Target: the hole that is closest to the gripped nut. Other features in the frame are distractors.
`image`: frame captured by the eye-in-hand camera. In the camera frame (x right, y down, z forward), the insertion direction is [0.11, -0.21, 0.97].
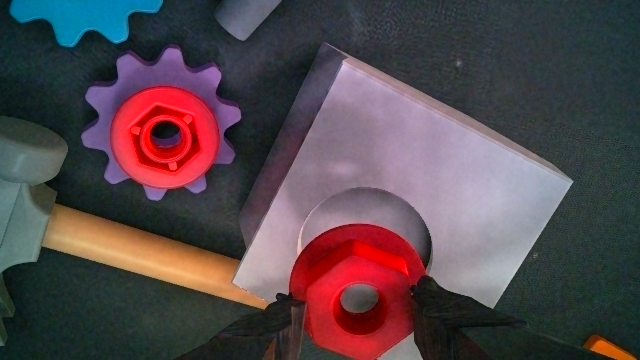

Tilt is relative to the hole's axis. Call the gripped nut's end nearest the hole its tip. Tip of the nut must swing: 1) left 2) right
2
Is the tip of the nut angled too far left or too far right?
Too far left
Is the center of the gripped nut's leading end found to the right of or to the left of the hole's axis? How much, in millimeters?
left, 0.3 mm
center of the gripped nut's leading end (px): (358, 288)
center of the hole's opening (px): (364, 253)
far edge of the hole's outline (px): (355, 315)
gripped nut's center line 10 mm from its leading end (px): (359, 304)
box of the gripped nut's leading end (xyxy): [289, 222, 427, 351]
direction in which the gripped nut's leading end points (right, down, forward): [0.02, -0.22, 0.98]
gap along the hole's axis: 26.1 mm
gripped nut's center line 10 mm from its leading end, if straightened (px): (355, 304)
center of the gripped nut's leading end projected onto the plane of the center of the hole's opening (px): (363, 254)
